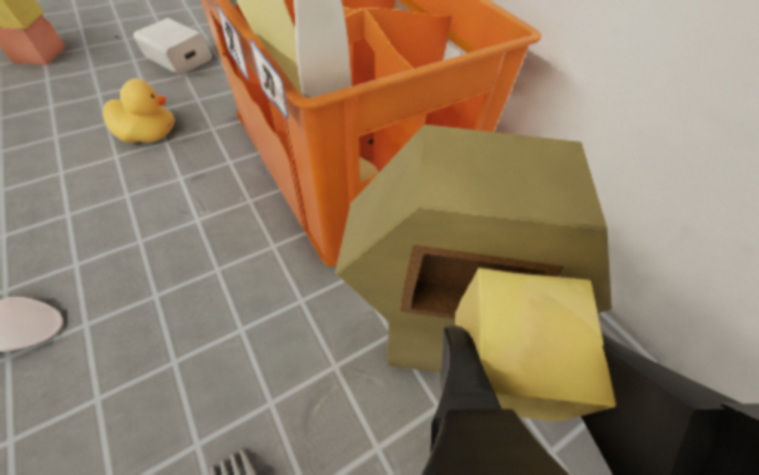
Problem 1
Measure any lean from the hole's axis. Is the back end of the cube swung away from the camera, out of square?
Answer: Yes

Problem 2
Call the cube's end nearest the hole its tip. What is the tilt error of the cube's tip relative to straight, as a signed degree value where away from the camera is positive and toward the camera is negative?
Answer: -4°

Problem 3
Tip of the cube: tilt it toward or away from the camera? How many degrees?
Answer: Away, 4°

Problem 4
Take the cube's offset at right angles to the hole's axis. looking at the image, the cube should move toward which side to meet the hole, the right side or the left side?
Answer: the left side

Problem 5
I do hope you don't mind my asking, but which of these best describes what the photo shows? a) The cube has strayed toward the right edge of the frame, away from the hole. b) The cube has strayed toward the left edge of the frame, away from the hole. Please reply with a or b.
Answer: a
